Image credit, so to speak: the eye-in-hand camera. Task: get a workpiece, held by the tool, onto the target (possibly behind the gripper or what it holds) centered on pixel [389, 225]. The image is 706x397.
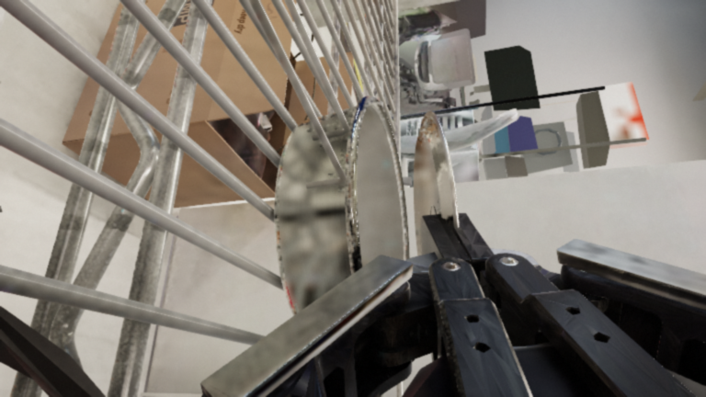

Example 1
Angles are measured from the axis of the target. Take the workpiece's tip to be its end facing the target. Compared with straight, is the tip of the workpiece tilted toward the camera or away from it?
The tip is tilted 14° toward the camera.
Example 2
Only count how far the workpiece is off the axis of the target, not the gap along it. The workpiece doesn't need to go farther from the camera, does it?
No, it doesn't.
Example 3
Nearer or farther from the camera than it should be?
farther
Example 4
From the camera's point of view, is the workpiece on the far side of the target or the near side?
The far side
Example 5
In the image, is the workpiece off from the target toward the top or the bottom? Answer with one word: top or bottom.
bottom
